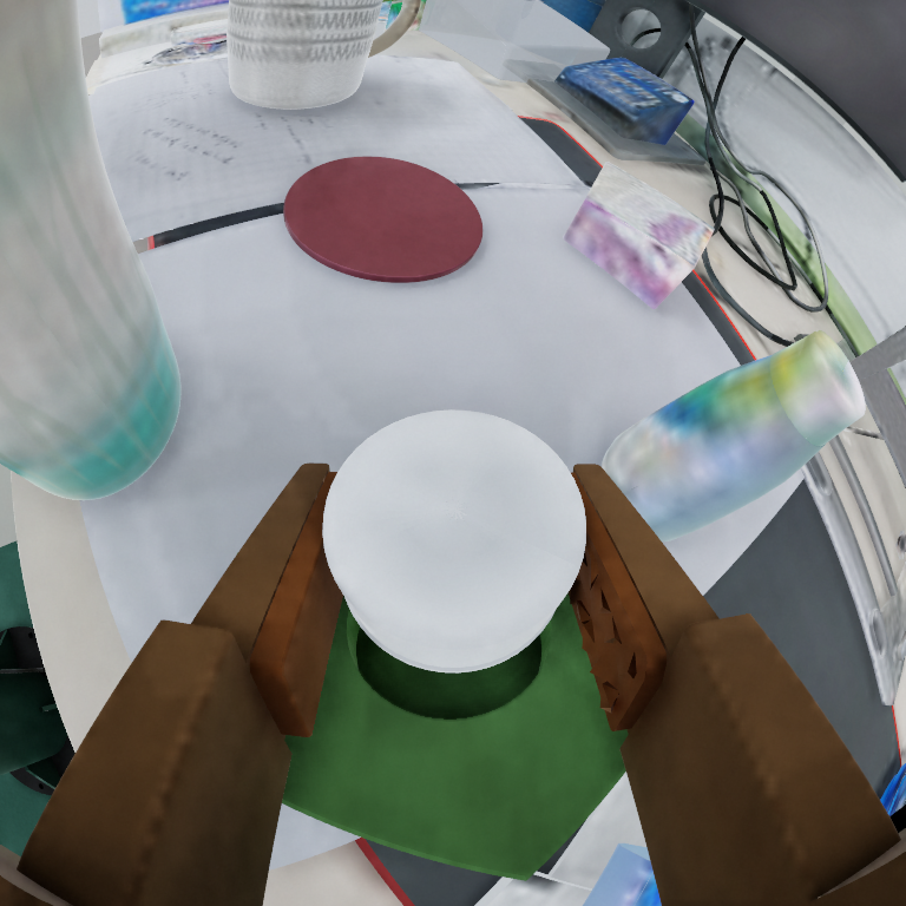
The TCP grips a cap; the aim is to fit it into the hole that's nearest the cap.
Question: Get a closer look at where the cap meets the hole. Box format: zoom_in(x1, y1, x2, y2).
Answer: zoom_in(320, 340, 790, 810)
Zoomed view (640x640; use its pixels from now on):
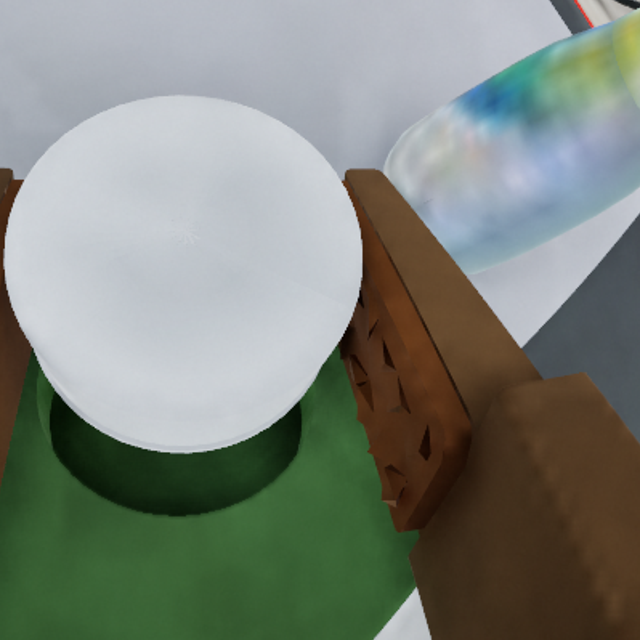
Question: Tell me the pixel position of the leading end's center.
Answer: (180, 303)
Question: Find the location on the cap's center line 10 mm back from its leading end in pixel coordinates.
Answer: (183, 263)
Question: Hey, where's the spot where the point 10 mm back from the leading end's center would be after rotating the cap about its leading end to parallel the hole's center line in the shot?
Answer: (182, 240)
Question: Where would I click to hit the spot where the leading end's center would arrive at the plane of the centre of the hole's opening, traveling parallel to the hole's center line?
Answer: (179, 377)
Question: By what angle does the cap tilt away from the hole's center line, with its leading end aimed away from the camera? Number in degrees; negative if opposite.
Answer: +14
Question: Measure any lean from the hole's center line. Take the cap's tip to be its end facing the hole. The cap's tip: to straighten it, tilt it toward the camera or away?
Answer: Toward, by 14°.
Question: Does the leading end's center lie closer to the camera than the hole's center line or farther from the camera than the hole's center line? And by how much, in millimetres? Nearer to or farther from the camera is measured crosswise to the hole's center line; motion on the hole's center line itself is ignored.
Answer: 1 mm farther
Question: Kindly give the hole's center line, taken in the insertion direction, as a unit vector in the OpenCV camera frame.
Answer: [-0.01, 0.75, 0.66]
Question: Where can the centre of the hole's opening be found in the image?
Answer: (175, 381)
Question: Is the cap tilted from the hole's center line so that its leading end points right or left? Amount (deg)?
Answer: 1° left
